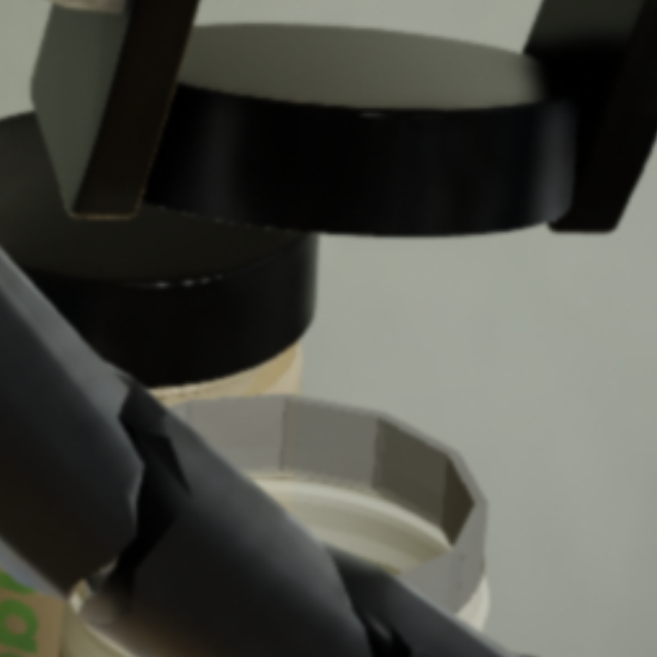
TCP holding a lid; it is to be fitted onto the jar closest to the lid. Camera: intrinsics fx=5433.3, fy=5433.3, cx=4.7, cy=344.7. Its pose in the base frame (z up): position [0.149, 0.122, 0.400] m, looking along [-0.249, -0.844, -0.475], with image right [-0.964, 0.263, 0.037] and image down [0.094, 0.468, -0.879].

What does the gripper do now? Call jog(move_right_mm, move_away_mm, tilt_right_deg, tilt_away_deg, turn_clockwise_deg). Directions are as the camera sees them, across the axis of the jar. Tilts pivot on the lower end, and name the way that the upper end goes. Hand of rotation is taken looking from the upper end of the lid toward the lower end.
jog(-2.9, 0.5, 0, -15, 0)
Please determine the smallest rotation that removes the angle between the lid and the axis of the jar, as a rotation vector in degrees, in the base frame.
[-14, 5, 0]
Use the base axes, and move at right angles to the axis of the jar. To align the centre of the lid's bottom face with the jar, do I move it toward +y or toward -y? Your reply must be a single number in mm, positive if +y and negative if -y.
-1.5
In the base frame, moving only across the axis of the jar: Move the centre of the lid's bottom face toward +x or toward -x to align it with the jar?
+x
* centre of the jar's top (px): (283, 491)
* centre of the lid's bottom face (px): (333, 186)
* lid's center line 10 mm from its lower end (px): (340, 93)
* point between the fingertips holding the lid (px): (317, 185)
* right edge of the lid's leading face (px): (572, 204)
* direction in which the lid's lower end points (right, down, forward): [-0.06, 0.97, 0.23]
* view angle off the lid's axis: 78.6°
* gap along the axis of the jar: 37.9 mm
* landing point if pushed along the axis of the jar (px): (310, 495)
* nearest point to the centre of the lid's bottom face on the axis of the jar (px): (305, 182)
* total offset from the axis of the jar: 3.0 mm
